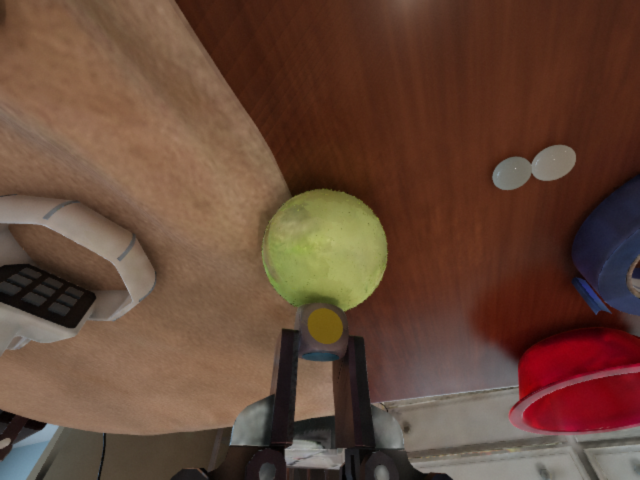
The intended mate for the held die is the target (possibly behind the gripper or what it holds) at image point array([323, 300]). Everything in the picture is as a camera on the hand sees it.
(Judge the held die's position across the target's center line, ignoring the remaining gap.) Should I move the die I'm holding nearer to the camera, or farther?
I should move it nearer.
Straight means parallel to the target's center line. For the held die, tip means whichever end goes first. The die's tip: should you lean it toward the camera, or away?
away
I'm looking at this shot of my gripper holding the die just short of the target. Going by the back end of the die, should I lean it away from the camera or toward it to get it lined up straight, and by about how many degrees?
Toward the camera, 15°
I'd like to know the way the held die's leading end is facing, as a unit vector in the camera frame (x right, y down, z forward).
[0.02, -0.82, 0.57]
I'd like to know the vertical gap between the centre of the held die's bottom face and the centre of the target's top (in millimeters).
3.2
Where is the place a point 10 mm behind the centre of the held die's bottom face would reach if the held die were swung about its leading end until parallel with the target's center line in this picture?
(318,330)
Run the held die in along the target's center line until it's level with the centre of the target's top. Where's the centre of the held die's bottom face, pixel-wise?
(319,304)
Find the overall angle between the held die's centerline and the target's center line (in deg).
15
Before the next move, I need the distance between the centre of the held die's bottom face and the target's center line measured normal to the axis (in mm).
3.2
